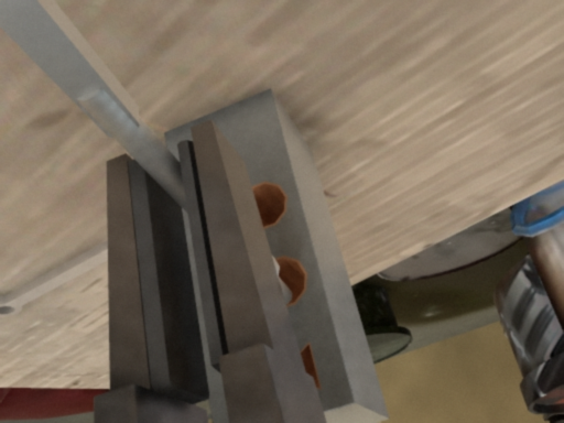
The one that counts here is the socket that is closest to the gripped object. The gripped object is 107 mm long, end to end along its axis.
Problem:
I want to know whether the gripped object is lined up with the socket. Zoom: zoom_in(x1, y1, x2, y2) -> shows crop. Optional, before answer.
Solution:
zoom_in(220, 240, 340, 360)
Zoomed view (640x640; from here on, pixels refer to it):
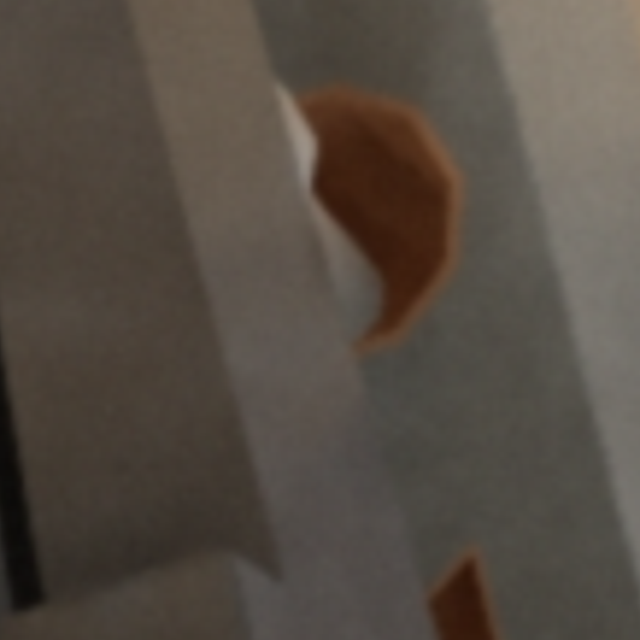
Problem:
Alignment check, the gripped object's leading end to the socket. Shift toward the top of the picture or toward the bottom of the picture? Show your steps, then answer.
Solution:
Leading end at [337, 300], socket at [326, 224]
Gap along the axis ≈ 1.1 mm
Pushed straight in, it lands at [344, 305]
Its miss has a component of 83.6 px toward the bottom of the picture
Scale that way ≈ 20.16 px/mm
Offset = 83.6 / 20.16 = 4.1 mm
Answer: Up
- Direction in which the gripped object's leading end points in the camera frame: [0.34, 0.48, 0.81]
